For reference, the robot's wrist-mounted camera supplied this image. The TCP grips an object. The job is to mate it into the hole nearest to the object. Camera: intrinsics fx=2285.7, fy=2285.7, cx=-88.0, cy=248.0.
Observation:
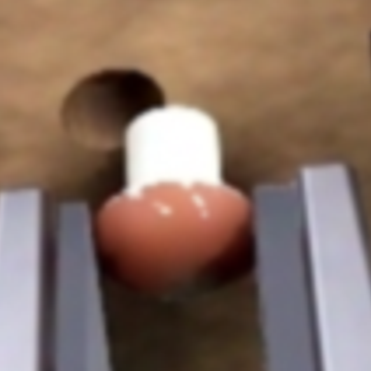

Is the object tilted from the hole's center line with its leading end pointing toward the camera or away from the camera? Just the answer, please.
toward
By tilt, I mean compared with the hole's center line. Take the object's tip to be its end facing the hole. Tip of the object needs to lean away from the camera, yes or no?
Yes
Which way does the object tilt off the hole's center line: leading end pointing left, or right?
right
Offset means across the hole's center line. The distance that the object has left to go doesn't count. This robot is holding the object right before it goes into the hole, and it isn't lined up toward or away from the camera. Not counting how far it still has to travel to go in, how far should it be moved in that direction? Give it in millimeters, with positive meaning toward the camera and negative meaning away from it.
+3.2 mm
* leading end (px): (171, 136)
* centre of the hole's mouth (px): (112, 109)
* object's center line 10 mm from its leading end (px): (177, 245)
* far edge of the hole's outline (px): (122, 147)
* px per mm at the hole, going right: 13.8
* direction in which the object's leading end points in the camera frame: [0.03, -0.80, 0.59]
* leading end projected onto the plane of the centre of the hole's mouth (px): (169, 128)
